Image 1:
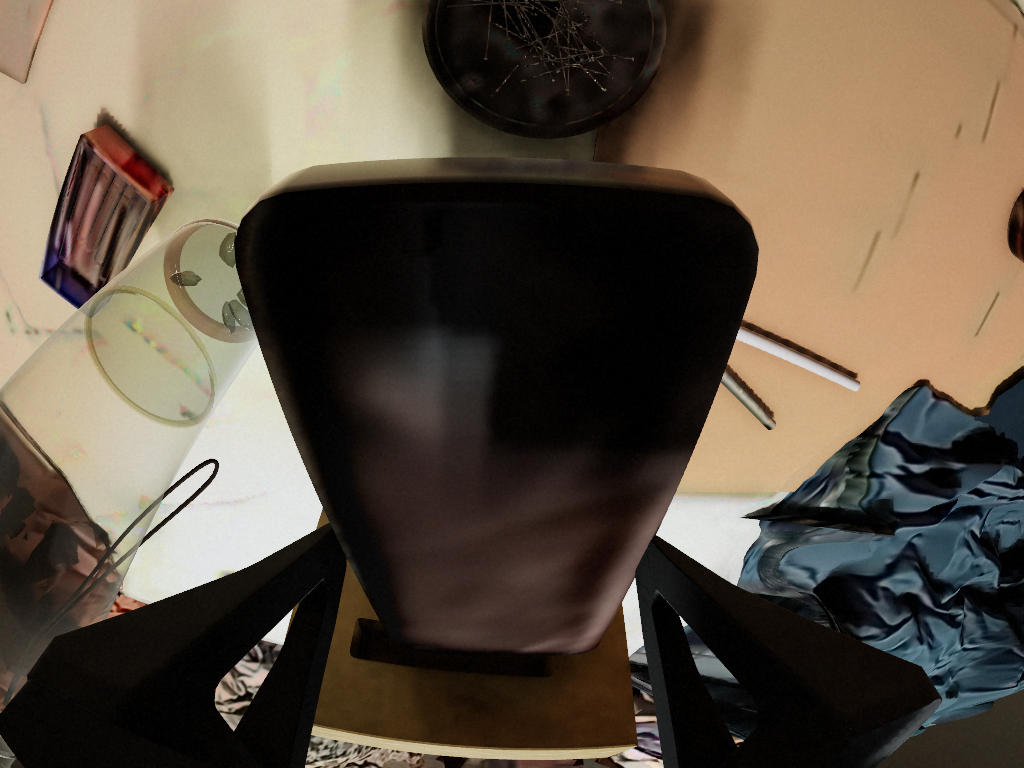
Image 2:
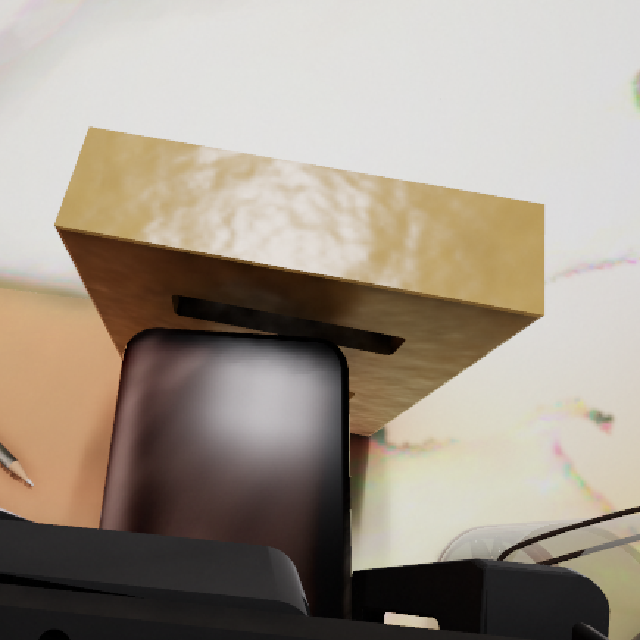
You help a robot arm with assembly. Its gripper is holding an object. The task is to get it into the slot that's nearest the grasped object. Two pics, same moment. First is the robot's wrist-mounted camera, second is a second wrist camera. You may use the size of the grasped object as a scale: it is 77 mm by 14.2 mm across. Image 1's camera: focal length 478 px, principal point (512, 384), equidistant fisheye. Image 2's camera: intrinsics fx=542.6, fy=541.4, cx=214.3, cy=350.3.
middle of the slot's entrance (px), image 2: (284, 325)
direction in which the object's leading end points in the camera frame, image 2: [0.07, -0.94, 0.35]
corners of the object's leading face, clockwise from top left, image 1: (413, 621), (577, 624), (580, 655), (410, 653)
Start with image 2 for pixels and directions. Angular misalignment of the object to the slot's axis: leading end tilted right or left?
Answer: left
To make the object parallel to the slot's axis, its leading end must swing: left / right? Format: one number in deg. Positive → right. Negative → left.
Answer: 8
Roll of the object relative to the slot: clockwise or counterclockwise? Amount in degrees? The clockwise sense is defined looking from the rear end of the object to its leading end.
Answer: counterclockwise, 1°
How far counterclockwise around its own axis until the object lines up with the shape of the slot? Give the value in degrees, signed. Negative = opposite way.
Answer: -1
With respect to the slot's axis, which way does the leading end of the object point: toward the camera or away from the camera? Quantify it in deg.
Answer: away, 1°
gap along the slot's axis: 6.7 mm
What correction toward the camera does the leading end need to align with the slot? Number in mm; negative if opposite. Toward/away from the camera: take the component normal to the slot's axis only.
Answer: 3.2
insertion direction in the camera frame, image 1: [-0.16, 0.76, 0.62]
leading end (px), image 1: (495, 641)
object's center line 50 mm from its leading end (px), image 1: (494, 588)
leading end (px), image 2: (236, 337)
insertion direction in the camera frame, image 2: [0.20, -0.92, 0.33]
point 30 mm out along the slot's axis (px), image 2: (269, 407)
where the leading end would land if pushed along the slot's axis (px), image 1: (493, 646)
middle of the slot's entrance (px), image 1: (453, 650)
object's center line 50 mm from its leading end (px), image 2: (227, 480)
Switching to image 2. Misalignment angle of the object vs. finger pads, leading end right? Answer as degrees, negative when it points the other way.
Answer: -1
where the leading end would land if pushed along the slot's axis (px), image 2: (239, 320)
